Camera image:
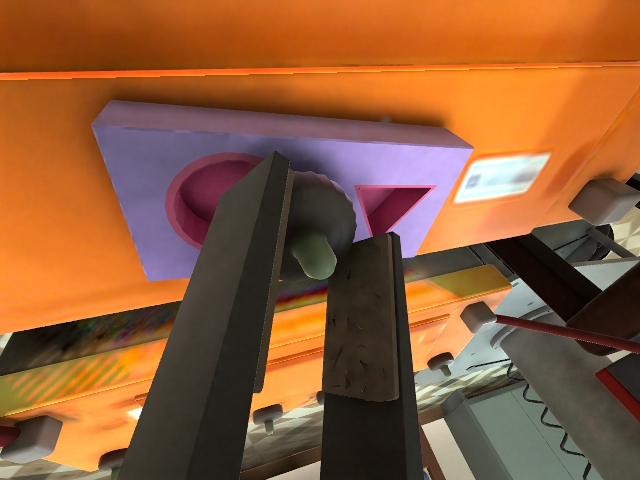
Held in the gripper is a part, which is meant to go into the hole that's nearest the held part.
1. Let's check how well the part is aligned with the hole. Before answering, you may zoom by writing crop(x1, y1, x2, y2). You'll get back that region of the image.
crop(70, 80, 430, 440)
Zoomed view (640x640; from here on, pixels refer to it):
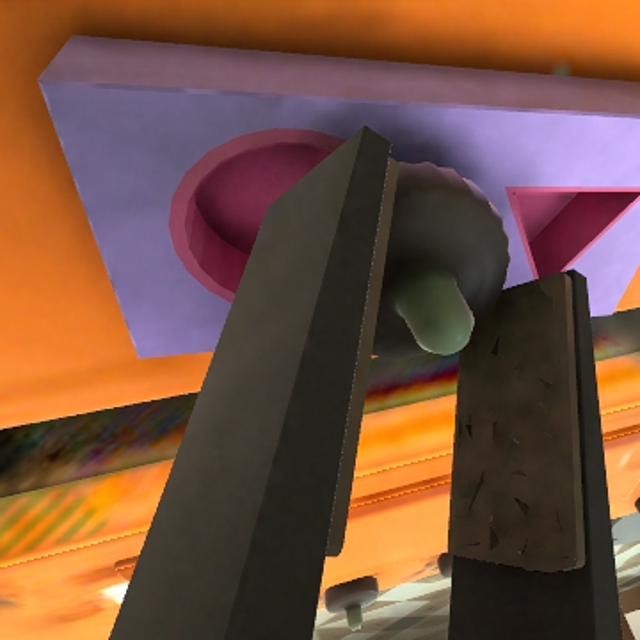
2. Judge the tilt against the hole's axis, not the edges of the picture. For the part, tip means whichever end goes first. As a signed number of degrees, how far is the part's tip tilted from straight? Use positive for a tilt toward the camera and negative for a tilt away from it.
-7°
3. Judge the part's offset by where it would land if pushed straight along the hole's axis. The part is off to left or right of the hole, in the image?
Right
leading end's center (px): [403, 253]
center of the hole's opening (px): [296, 234]
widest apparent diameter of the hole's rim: 211 px
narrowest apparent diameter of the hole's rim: 164 px
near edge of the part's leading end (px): [388, 161]
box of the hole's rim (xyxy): [184, 142, 395, 306]
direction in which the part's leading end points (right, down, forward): [-0.35, -0.55, 0.76]
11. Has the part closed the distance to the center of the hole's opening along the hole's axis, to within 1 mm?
no
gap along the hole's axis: 11.4 mm
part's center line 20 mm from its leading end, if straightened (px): [430, 334]
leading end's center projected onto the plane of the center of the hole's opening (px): [391, 217]
